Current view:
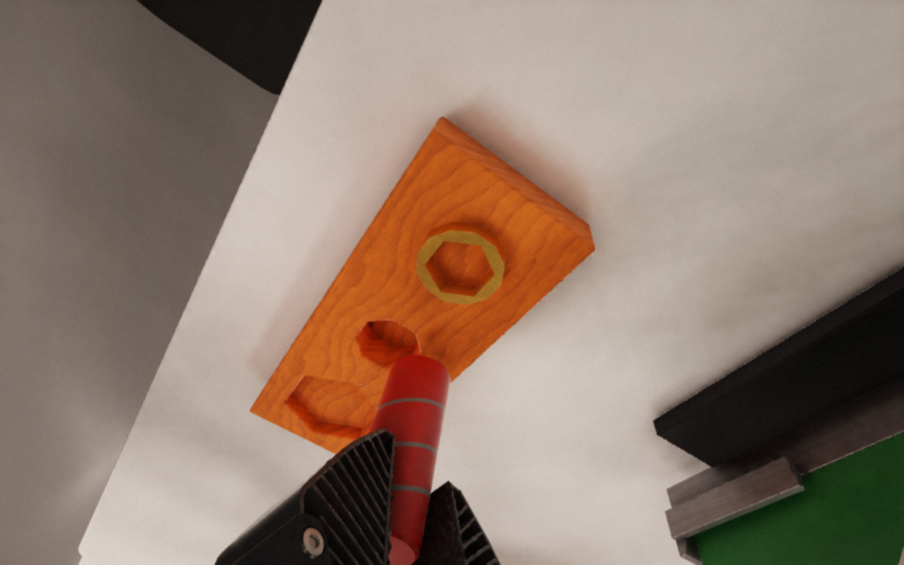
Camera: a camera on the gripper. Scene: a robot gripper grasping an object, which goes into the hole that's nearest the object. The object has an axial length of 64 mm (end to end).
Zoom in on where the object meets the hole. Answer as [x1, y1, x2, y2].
[260, 250, 520, 510]
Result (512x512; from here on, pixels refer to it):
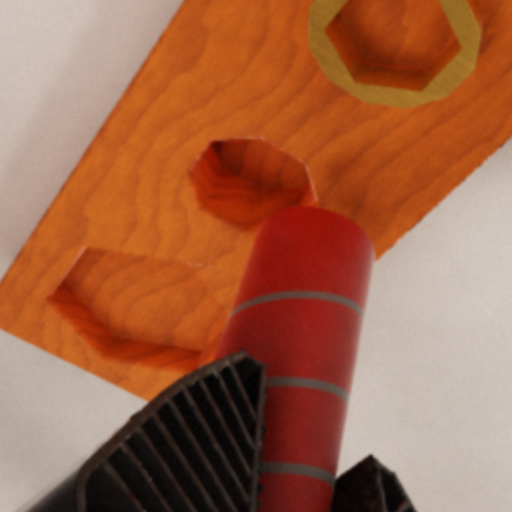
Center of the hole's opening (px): (251, 188)
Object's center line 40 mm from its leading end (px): (268, 432)
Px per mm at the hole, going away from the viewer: 3.3
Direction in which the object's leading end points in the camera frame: [0.13, -0.58, 0.81]
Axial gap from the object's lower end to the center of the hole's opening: 14.1 mm
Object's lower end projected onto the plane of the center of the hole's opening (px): (328, 197)
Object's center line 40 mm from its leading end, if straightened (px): (267, 430)
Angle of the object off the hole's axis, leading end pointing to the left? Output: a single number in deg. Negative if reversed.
0
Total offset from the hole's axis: 16.6 mm
